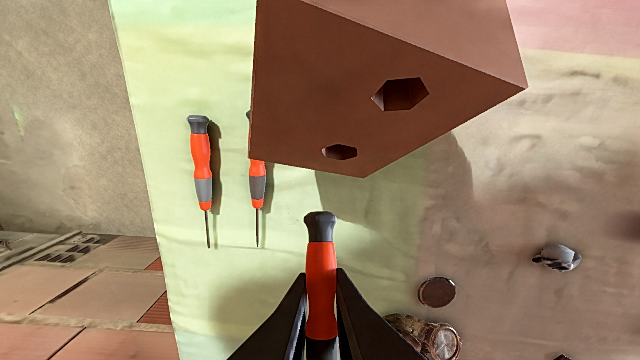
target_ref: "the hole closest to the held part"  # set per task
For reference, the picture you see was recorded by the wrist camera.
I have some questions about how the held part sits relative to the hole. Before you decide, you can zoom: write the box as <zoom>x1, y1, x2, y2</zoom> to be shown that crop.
<zoom>180, 70, 470, 360</zoom>
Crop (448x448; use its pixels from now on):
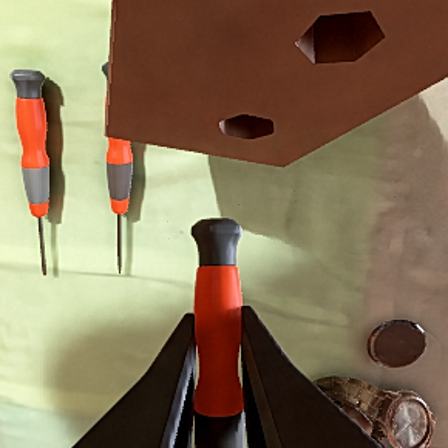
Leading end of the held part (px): (216, 219)
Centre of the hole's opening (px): (247, 127)
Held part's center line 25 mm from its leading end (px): (217, 301)
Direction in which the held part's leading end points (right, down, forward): [-0.01, -0.96, 0.29]

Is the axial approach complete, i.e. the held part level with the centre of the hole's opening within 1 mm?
No
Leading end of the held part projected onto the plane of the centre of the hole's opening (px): (221, 138)

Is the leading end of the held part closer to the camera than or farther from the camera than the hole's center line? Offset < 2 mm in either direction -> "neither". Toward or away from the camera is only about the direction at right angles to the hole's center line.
Farther

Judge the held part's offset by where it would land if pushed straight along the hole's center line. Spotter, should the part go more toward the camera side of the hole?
Yes

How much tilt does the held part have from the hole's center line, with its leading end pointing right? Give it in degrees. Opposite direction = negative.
-4.2
